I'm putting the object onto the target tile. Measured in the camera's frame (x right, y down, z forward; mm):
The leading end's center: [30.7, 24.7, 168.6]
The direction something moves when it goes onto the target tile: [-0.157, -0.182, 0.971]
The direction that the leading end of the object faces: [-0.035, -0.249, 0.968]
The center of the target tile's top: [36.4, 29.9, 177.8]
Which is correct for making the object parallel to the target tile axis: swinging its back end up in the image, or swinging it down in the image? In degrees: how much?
Up, 4°

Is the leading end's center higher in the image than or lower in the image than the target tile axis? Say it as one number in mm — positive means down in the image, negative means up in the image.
-7

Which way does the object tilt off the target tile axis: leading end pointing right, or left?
Right

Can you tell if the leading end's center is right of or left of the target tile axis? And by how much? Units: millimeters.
Left, 7 mm
